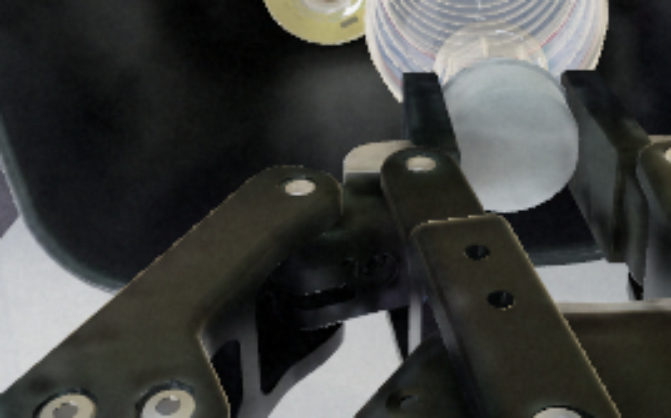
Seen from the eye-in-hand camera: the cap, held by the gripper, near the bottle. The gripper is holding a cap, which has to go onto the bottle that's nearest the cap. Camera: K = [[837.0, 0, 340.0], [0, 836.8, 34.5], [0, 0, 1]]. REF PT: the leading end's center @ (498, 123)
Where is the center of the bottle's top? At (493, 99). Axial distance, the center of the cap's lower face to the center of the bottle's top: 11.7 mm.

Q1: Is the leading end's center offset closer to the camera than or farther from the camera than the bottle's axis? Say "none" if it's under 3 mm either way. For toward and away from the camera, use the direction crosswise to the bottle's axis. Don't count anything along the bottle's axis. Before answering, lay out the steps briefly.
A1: Leading end at (498, 123), bottle at (493, 99)
Gap along the axis ≈ 11.7 mm
Pushed straight on, it lands at (495, 97)
Its miss has a component of 1.6 px closer to the camera
Scale that way ≈ 4.18 px/mm
Offset = 1.6 / 4.18 = 0.4 mm
Answer: none
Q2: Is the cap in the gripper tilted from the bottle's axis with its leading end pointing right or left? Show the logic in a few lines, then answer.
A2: Leading end at (498, 123)
10 mm back along its center line: (508, 147)
If it were straight, that would be at (502, 148)
The difference has a component of 6.1 px right
At about 5.33 px/mm, that's 6.1 / 5.33 = 1.1 mm
Its back end leans asin(1.1 / 10) = 6° that way, so its leading end points left
Answer: Left
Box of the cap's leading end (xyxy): [426, 57, 571, 186]
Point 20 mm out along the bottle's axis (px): (498, 146)
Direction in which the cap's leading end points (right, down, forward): [0.00, -0.36, 0.93]
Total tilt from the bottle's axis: 7°
